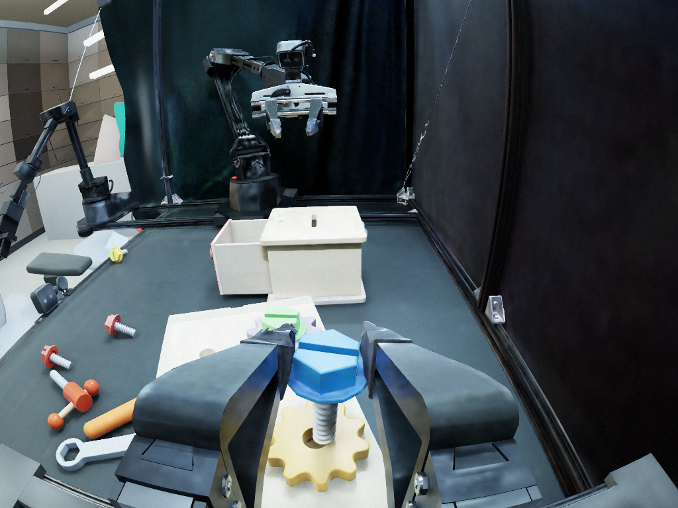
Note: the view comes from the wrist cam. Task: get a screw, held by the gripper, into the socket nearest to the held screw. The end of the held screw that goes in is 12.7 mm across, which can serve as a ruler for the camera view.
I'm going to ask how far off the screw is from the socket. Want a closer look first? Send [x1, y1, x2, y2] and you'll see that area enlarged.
[270, 360, 380, 470]
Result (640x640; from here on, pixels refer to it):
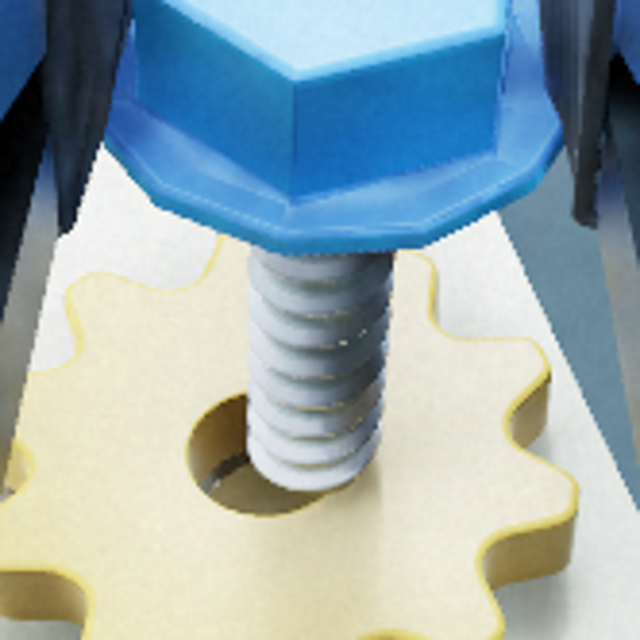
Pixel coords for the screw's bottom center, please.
(314, 444)
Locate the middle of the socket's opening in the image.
(266, 451)
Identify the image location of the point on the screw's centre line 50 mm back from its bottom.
(329, 33)
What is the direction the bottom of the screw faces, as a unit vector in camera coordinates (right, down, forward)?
[-0.05, 0.91, 0.40]
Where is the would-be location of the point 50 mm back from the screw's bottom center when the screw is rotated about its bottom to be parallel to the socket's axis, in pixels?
(286, 43)
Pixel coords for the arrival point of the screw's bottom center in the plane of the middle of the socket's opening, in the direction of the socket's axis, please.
(314, 450)
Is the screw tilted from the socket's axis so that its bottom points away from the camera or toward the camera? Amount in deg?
toward, 1 degree
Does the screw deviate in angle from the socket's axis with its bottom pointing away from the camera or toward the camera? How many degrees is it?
toward, 1 degree
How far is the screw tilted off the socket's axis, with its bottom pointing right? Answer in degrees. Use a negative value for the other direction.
-3
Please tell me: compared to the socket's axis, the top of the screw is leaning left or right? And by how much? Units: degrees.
right, 3 degrees
